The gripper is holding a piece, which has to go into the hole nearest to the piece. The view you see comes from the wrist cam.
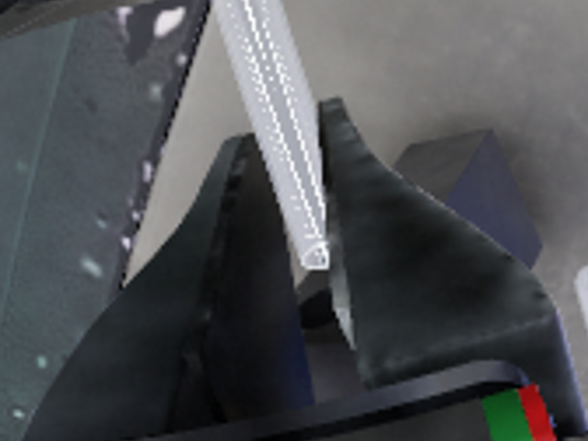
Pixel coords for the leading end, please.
(331, 253)

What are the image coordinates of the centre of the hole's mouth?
(324, 306)

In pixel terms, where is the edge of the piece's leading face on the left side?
(301, 264)

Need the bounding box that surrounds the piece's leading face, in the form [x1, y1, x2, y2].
[301, 238, 362, 269]

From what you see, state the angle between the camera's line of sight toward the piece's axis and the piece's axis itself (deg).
68

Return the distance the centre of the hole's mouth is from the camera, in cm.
16.3 cm

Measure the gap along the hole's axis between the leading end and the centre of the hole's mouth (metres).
0.011

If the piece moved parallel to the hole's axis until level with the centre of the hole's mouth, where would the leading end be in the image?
(356, 298)

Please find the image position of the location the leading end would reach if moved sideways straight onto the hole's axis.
(299, 262)

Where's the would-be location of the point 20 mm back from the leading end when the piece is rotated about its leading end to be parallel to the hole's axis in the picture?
(284, 164)

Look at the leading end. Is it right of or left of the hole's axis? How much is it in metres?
0.006 m right

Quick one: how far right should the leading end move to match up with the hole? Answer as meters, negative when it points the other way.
-0.006

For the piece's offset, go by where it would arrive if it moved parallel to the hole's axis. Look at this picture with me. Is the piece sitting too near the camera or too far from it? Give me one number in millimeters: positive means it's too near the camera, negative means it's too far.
+3 mm

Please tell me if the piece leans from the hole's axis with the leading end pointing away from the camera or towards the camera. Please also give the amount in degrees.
3° towards

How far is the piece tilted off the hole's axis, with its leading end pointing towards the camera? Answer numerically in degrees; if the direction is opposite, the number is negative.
+3
